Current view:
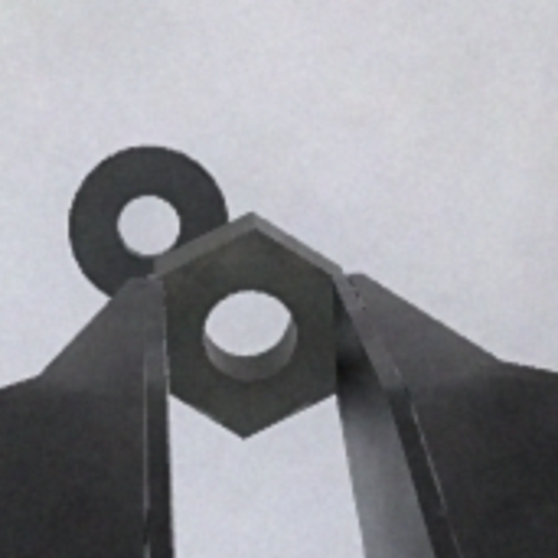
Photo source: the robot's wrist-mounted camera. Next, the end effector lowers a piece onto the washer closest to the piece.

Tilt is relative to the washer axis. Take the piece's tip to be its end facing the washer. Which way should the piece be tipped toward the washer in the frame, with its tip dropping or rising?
dropping
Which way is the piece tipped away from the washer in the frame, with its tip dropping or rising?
rising
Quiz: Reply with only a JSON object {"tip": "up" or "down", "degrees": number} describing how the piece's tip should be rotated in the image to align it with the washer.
{"tip": "down", "degrees": 10}
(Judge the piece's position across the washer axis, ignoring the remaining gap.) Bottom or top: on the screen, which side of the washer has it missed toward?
bottom
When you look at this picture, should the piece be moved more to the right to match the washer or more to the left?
left
